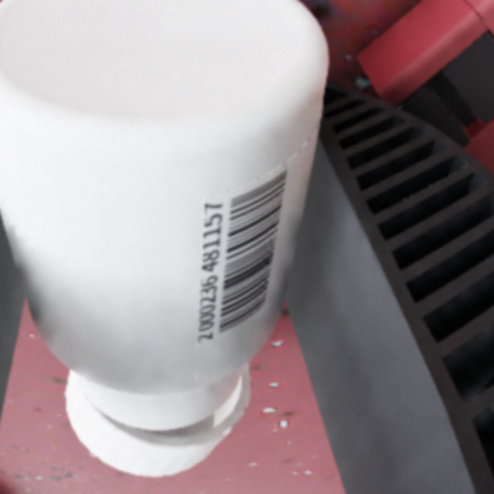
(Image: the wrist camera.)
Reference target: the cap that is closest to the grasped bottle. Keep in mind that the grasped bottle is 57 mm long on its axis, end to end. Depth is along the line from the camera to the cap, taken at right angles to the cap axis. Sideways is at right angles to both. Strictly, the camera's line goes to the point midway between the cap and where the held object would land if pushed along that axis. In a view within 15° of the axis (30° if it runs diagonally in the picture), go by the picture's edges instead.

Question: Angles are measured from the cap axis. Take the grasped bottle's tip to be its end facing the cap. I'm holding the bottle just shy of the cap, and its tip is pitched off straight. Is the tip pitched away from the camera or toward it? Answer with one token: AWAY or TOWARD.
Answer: AWAY
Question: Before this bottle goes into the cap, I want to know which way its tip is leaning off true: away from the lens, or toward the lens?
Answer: Away from the lens
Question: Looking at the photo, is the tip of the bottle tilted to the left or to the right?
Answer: To the right.
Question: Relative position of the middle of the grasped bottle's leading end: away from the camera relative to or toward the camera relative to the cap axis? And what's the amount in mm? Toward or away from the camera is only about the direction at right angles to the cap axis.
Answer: Toward, 3.3 mm
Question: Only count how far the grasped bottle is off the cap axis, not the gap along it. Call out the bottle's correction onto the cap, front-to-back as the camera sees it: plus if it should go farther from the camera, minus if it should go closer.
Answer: +3.3 mm
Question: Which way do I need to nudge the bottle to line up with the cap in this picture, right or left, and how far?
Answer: Right, 1.9 mm
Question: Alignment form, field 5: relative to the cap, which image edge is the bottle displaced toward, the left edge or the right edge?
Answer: Left edge
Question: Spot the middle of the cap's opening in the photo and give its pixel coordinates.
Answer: (166, 366)
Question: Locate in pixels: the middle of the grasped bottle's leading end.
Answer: (158, 354)
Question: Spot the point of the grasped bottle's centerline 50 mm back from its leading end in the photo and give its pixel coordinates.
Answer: (148, 87)
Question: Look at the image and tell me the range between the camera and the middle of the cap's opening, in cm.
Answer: 10.5 cm
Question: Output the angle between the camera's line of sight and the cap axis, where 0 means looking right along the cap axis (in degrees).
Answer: 34 degrees
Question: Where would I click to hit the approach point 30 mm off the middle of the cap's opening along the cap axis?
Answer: (224, 254)
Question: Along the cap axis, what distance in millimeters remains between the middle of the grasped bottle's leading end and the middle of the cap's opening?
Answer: 6.9 mm
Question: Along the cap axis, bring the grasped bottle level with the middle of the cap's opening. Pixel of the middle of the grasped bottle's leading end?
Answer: (148, 375)
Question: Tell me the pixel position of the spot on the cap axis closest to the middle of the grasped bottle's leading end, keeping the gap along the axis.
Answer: (177, 345)
